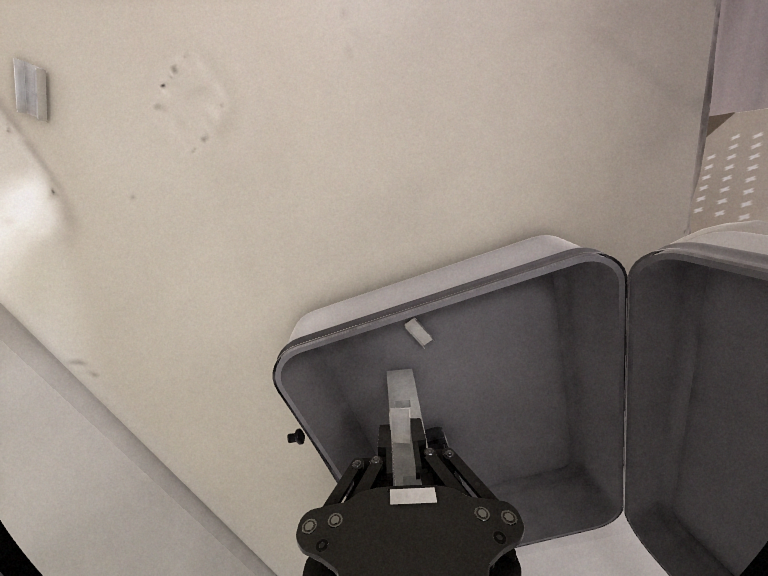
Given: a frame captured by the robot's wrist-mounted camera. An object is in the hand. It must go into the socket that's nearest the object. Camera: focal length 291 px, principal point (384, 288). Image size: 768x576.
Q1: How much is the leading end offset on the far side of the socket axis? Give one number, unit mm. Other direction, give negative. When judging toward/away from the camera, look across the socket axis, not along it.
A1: 3.3

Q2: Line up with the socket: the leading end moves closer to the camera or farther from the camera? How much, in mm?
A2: closer, 3.3 mm

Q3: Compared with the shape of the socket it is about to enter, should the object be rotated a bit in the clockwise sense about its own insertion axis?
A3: No

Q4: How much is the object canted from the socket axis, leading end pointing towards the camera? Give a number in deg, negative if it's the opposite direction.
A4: 0

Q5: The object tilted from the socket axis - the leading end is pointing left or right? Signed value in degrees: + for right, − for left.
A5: -1

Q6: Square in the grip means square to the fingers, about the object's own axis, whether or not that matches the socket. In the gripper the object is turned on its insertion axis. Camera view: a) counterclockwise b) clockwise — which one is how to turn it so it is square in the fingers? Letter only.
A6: a

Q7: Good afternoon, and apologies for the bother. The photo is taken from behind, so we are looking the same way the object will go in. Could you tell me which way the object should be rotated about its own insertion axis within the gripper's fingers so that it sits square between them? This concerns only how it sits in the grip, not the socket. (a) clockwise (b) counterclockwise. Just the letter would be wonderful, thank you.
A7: b
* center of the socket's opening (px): (413, 481)
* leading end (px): (401, 446)
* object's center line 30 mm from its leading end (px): (399, 414)
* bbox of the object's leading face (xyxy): [391, 441, 411, 452]
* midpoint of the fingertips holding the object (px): (400, 429)
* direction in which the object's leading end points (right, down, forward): [0.06, 0.90, 0.43]
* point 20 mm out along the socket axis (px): (412, 463)
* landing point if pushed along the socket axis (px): (403, 477)
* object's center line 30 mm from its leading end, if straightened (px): (399, 413)
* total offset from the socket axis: 7.0 mm
